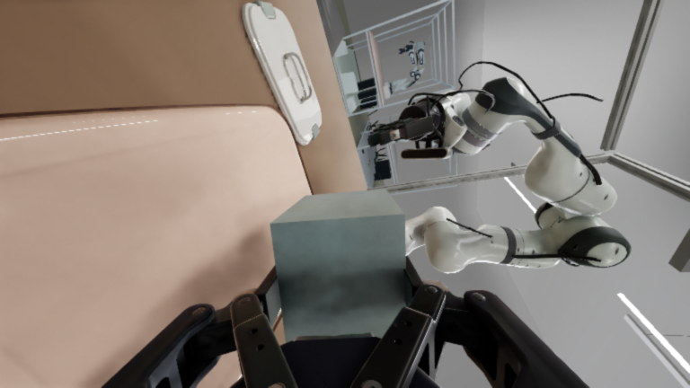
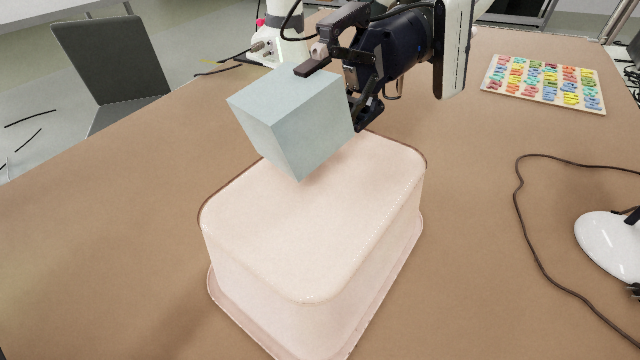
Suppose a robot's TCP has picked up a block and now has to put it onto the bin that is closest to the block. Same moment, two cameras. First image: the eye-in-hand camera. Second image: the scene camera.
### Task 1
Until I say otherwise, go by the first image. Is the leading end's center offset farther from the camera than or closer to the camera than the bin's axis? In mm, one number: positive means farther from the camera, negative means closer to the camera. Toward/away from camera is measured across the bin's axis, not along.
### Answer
10.0

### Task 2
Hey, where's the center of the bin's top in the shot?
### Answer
[246, 225]

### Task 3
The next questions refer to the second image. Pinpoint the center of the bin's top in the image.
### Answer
[321, 183]

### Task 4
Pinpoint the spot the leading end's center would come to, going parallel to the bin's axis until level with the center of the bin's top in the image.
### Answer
[306, 170]

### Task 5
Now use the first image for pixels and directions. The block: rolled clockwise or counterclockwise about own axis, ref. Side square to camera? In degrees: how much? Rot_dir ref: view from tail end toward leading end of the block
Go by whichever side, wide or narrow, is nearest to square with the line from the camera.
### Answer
counterclockwise, 26°

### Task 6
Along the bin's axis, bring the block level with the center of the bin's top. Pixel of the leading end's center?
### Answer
[255, 261]

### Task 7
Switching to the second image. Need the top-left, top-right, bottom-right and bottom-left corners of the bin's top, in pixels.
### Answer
[204, 213], [325, 121], [419, 157], [314, 295]

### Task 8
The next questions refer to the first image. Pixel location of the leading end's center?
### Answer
[297, 258]

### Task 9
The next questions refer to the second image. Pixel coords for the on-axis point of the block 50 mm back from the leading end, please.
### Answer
[290, 111]

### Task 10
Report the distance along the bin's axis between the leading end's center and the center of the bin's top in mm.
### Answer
42.1 mm

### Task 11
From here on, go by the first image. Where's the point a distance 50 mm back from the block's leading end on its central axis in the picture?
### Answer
[358, 255]

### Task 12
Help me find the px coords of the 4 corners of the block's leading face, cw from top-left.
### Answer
[269, 222], [303, 195], [312, 278], [287, 355]

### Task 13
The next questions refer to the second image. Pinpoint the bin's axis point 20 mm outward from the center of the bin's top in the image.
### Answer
[321, 171]

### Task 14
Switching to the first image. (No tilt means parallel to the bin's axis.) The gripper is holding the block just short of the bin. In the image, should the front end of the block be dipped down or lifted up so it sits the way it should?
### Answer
down

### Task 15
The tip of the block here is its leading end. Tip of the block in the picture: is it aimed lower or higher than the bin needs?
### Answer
higher

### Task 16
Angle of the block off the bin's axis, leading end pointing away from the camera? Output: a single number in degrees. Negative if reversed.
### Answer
-15

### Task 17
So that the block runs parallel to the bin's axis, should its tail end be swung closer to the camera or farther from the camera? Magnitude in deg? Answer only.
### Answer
closer, 15°

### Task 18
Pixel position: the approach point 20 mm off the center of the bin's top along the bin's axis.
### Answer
[266, 223]

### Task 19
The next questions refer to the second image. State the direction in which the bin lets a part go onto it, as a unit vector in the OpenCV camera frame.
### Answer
[0.02, 0.72, 0.70]

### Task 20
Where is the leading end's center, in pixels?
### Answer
[304, 144]

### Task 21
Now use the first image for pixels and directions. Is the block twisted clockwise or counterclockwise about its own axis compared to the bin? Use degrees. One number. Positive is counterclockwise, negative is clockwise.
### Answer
-12
